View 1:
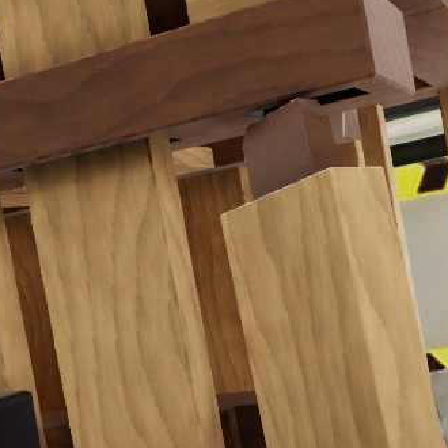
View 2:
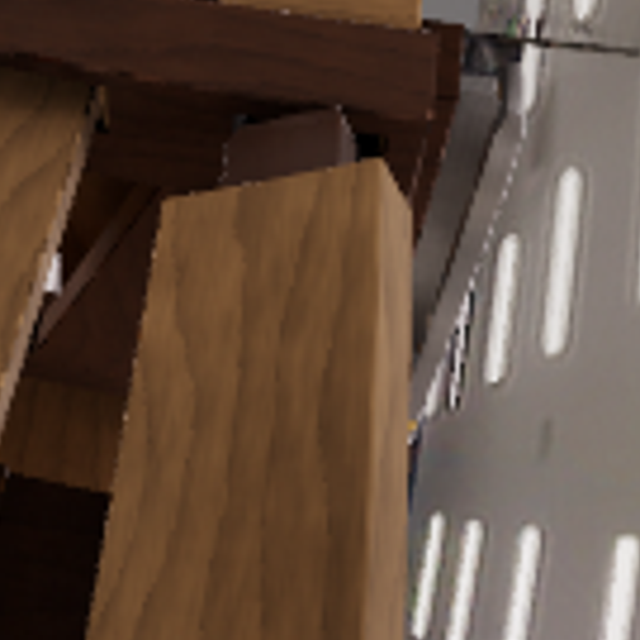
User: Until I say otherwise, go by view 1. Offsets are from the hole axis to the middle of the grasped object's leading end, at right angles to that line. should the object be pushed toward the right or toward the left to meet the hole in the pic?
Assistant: toward the right

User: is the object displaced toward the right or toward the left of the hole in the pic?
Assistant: toward the left

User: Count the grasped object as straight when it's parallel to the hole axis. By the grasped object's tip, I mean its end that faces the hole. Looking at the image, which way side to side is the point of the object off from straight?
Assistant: Left

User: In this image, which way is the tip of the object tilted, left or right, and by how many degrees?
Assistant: Left, 2 degrees

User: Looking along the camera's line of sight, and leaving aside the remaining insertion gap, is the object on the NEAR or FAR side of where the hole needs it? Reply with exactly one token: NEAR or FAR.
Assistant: NEAR

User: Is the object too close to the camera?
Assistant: Yes.

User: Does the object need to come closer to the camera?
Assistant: No.

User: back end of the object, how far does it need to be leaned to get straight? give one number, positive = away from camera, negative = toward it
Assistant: +6°
